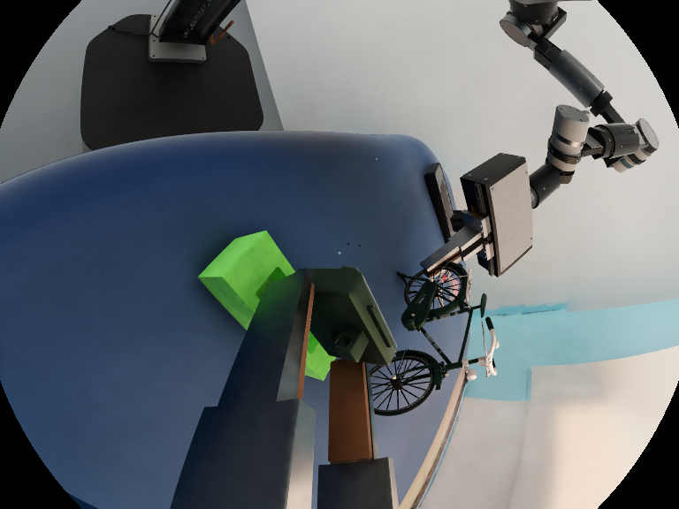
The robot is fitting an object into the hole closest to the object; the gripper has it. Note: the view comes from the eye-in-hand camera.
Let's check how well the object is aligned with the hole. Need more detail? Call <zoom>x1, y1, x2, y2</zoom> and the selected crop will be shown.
<zoom>210, 190, 420, 400</zoom>
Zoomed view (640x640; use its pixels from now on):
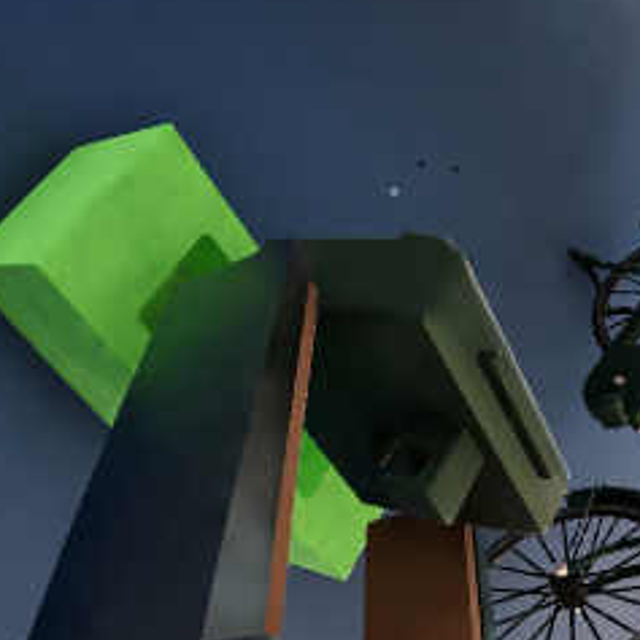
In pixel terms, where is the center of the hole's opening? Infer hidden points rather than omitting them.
x=259, y=377
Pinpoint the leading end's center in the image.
x=317, y=382
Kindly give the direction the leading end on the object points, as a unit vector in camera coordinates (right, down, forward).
[-0.79, 0.08, 0.61]
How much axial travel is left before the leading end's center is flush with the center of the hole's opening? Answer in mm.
16 mm
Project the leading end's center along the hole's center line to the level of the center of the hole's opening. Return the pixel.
x=245, y=372
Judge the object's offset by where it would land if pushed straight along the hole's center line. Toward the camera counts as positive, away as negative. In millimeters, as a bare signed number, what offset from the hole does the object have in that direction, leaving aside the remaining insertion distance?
3
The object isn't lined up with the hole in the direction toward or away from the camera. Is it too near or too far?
Too near
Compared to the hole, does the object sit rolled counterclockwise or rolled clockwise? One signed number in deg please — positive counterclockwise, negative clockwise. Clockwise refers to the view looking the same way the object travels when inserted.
-3
